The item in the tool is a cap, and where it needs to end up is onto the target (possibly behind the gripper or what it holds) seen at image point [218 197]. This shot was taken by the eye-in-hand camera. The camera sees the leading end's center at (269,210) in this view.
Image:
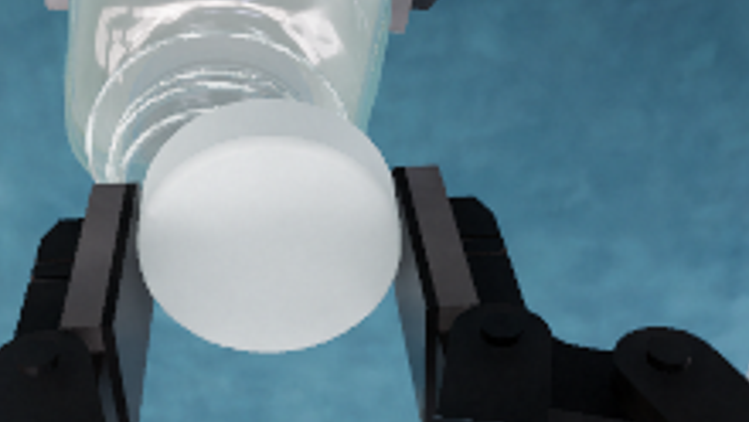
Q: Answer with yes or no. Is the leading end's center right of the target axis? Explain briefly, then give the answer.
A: Leading end at (269,210), target at (218,197)
Gap along the axis ≈ 5.0 mm
Pushed straight on, it lands at (268,192)
Its miss has a component of 50.4 px right
Scale that way ≈ 6.38 px/mm
Offset = 50.4 / 6.38 = 7.9 mm
Answer: yes

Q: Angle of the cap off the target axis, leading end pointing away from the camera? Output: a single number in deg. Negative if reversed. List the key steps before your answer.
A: If it were straight, the cap would be seen about 34° from end-on
It's seen about 34° from end-on
Its back end leans 34 - 34 = 0°
Answer: 0

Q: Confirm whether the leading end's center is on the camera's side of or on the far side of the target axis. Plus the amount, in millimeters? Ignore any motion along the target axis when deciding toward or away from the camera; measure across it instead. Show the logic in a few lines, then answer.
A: Leading end at (269,210), target at (218,197)
Gap along the axis ≈ 5.0 mm
Pushed straight on, it lands at (268,192)
Its miss has a component of 5.3 px towards the camera
Scale that way ≈ 5.31 px/mm
Offset = 5.3 / 5.31 = 1.0 mm
Answer: camera's side, 1.0 mm

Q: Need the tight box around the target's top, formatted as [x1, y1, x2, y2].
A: [116, 109, 320, 278]

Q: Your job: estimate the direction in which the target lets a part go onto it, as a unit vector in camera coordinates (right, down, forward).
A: [-0.05, -0.58, 0.81]

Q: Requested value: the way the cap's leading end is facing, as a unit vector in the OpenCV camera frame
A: [-0.05, -0.57, 0.82]

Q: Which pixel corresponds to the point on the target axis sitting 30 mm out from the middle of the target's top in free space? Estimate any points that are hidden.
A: (213,320)

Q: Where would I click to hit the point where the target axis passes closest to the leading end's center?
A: (217,215)
